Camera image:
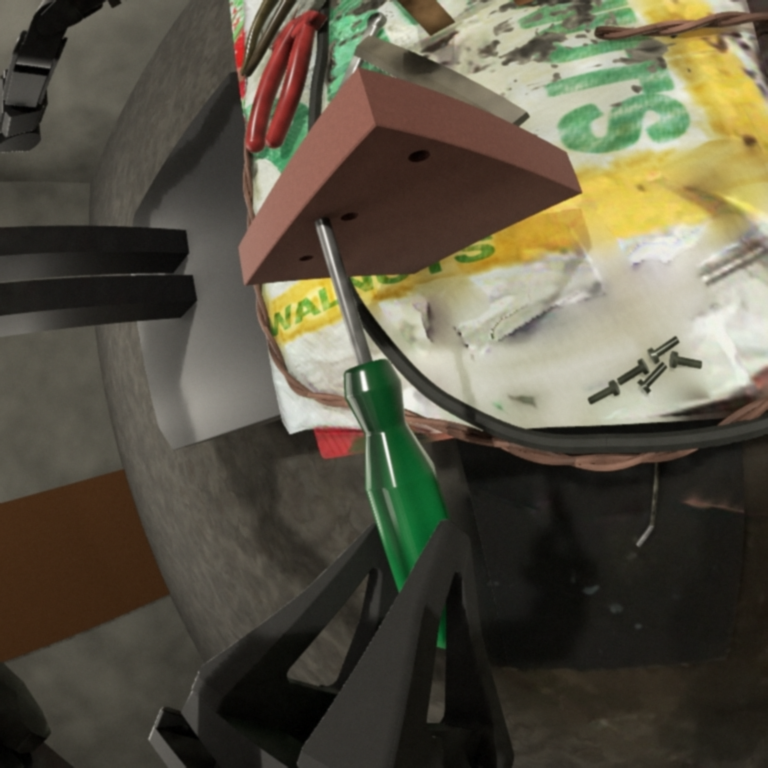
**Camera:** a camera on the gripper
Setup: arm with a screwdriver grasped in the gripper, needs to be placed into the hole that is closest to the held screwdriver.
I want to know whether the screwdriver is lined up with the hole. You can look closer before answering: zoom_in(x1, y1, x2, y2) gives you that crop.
zoom_in(260, 180, 390, 310)
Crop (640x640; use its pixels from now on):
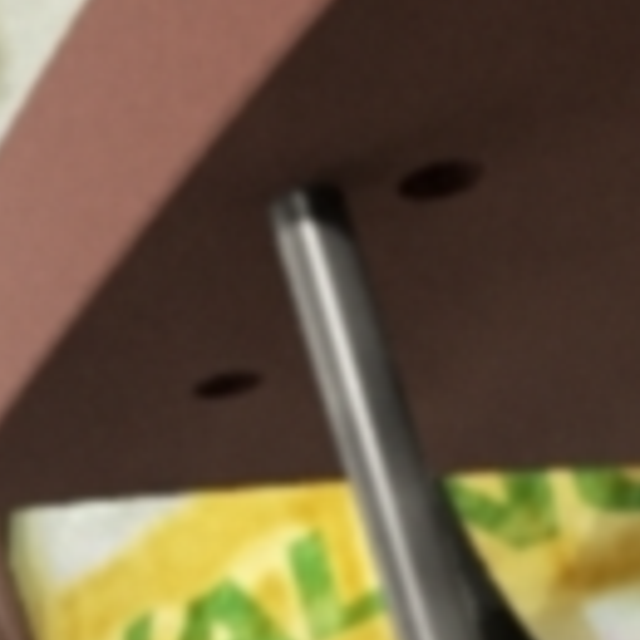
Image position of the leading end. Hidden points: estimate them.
(305, 196)
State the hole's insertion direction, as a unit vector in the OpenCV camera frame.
[-0.22, -0.98, -0.03]
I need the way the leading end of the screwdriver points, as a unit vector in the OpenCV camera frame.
[-0.29, -0.96, -0.02]
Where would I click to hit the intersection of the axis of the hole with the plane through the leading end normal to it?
(442, 187)
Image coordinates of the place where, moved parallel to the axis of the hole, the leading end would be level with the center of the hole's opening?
(303, 190)
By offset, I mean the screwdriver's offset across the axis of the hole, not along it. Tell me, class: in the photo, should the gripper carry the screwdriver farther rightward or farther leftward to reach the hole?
It should carry it farther rightward.
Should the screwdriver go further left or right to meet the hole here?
right
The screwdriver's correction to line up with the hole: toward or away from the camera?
Away
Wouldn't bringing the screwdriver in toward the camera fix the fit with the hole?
No
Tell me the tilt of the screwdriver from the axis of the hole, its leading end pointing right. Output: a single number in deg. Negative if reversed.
-4
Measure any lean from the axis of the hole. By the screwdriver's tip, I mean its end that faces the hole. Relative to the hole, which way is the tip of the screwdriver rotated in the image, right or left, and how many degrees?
Left, 4 degrees
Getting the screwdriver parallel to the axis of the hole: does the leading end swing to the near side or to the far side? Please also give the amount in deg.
near side, 1°
